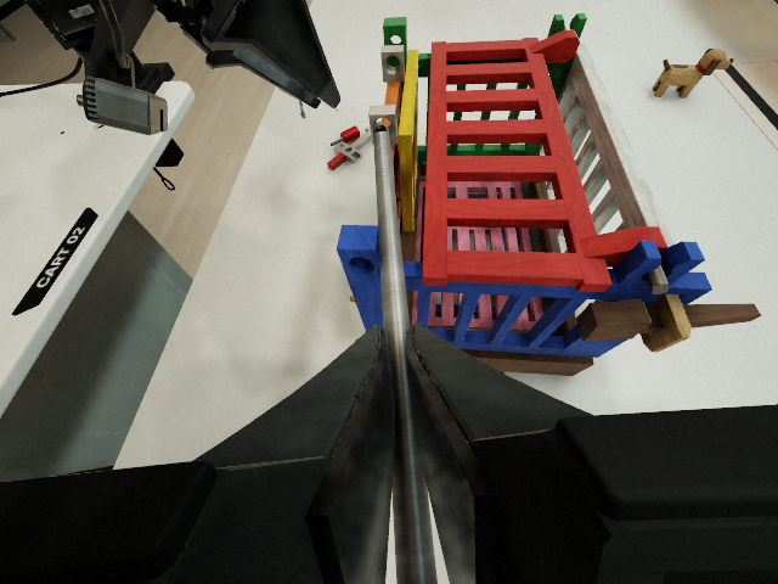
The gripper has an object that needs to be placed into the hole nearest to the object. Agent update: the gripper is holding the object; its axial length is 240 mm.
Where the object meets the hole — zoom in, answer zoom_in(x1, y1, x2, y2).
zoom_in(310, 70, 440, 200)
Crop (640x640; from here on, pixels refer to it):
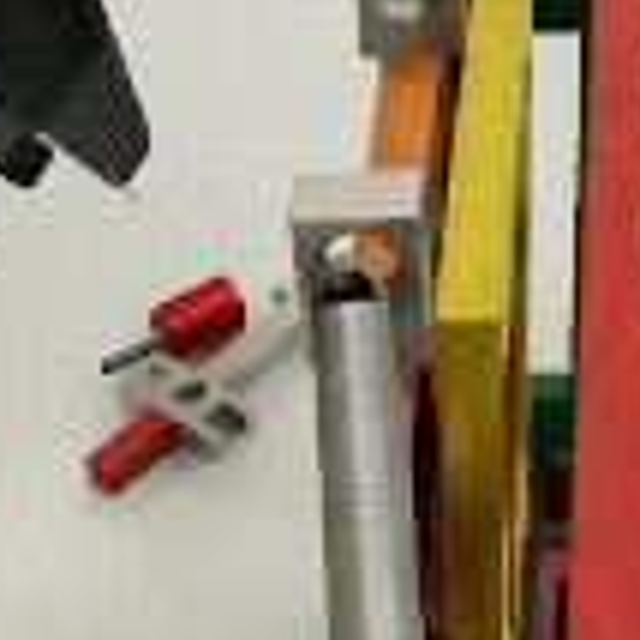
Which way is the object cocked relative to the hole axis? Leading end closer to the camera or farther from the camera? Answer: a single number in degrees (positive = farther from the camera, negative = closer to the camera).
7
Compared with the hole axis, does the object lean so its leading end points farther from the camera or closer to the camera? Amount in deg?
Farther, 7°
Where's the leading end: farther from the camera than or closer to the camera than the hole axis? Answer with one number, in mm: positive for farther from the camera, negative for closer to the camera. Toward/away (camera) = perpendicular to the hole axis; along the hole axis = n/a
-3.1
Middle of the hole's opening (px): (359, 280)
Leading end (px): (346, 273)
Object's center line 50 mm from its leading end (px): (370, 572)
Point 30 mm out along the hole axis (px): (329, 468)
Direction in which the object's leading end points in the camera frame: [-0.06, -0.82, 0.57]
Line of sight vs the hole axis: 33°
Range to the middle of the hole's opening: 18.6 cm
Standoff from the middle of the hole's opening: 4.0 mm
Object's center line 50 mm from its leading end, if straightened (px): (289, 617)
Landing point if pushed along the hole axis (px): (350, 250)
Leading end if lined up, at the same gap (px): (355, 303)
